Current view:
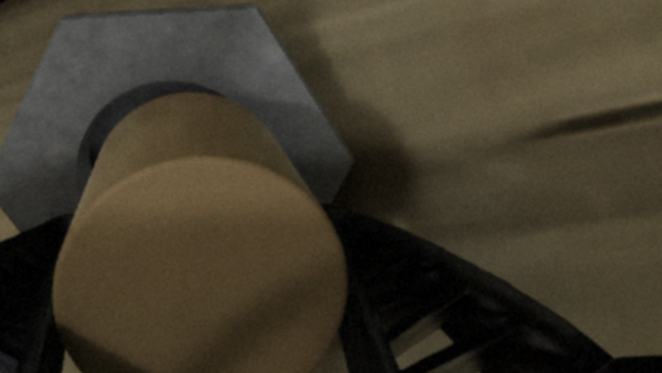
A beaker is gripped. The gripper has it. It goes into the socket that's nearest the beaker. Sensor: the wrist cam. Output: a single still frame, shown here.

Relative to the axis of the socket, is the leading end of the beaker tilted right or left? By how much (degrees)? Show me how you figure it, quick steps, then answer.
Leading end at [190, 184]
50 mm back along its center line: [201, 278]
If it were straight, that would be at [195, 273]
The difference has a component of 6.1 px right
At about 4.83 px/mm, that's 6.1 / 4.83 = 1.3 mm
Its rear end leans asin(1.3 / 50) = 1° that way, so its leading end points left
Answer: Left, 1 degree
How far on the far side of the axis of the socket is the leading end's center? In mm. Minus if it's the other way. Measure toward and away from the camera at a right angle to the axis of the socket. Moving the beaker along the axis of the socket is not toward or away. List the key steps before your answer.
Leading end at [190, 184], socket at [171, 173]
Gap along the axis ≈ 11.9 mm
Pushed straight in, it lands at [189, 171]
Its miss has a component of 2.2 px toward the camera
Scale that way ≈ 2.93 px/mm
Offset = 2.2 / 2.93 = 0.8 mm
Answer: -0.8
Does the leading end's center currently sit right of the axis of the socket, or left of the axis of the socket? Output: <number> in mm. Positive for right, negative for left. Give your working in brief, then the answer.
Leading end at [190, 184], socket at [171, 173]
Gap along the axis ≈ 11.9 mm
Pushed straight in, it lands at [189, 171]
Its miss has a component of 18.4 px right
Scale that way ≈ 3.07 px/mm
Offset = 18.4 / 3.07 = 6.0 mm
Answer: 6.0
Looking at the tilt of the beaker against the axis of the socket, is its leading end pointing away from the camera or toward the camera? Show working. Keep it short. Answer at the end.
Leading end at [190, 184]
50 mm back along its center line: [201, 278]
If it were straight, that would be at [195, 273]
The difference has a component of 5.9 px away from the camera
At about 4.44 px/mm, that's 5.9 / 4.44 = 1.3 mm
Its rear end leans asin(1.3 / 50) = 1° that way, so its leading end points toward the camera
Answer: Toward
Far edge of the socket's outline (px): [171, 261]
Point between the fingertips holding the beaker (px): [198, 209]
